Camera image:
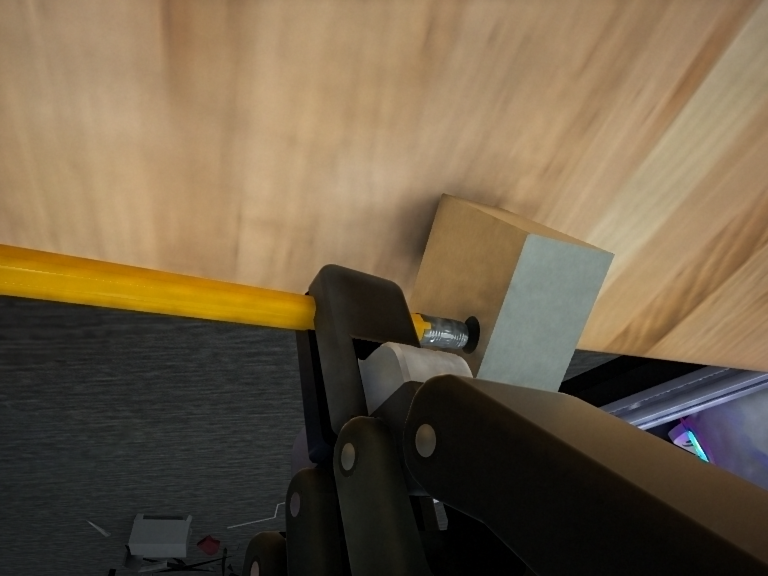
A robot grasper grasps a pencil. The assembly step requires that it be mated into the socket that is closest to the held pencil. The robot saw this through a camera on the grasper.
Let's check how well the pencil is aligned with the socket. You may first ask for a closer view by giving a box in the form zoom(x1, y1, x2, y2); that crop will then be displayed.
zoom(380, 280, 520, 420)
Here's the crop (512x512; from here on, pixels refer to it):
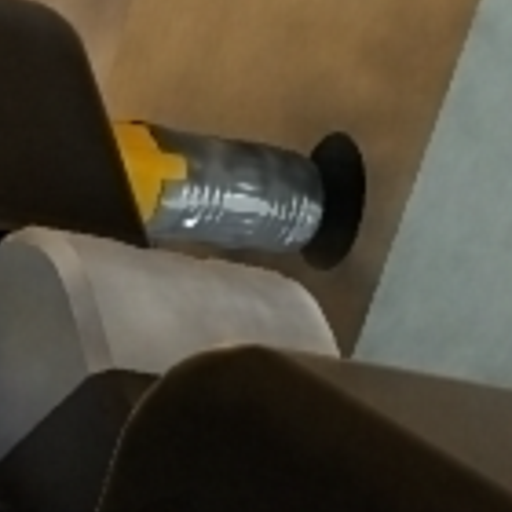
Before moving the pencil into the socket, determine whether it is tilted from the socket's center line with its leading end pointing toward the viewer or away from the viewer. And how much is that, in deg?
Away, 19°
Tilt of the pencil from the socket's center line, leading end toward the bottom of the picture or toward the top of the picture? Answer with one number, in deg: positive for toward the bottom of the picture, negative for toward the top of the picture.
-1
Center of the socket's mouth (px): (329, 200)
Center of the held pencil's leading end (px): (288, 202)
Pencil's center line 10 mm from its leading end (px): (188, 187)
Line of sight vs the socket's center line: 62°
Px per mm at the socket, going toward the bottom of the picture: 13.4
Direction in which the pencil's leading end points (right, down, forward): [0.80, 0.16, 0.58]
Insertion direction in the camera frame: [0.94, 0.18, 0.29]
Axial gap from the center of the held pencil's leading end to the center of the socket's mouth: 4 mm
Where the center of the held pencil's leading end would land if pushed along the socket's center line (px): (331, 209)
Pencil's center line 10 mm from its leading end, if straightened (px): (164, 181)
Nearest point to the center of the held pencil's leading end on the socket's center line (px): (286, 193)
